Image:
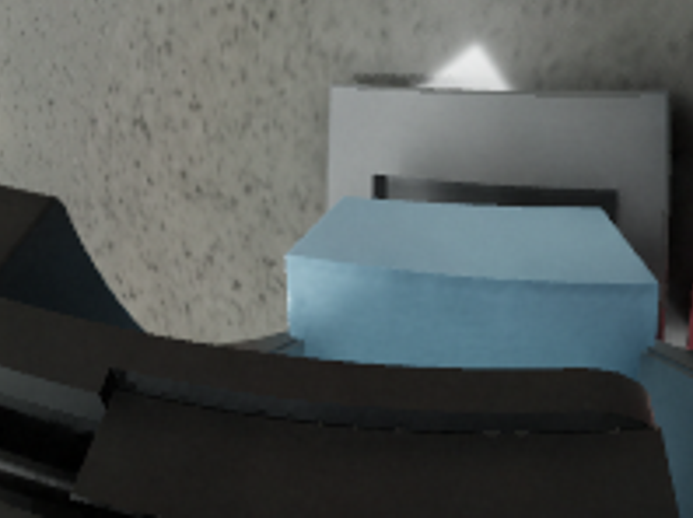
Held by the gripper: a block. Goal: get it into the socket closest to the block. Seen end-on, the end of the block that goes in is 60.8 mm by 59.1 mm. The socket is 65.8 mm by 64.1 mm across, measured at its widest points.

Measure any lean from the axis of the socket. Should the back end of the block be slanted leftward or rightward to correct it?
It should be slanted leftward.

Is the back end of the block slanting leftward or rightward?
It slants rightward.

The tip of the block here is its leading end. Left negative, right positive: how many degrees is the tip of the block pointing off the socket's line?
-16.4°
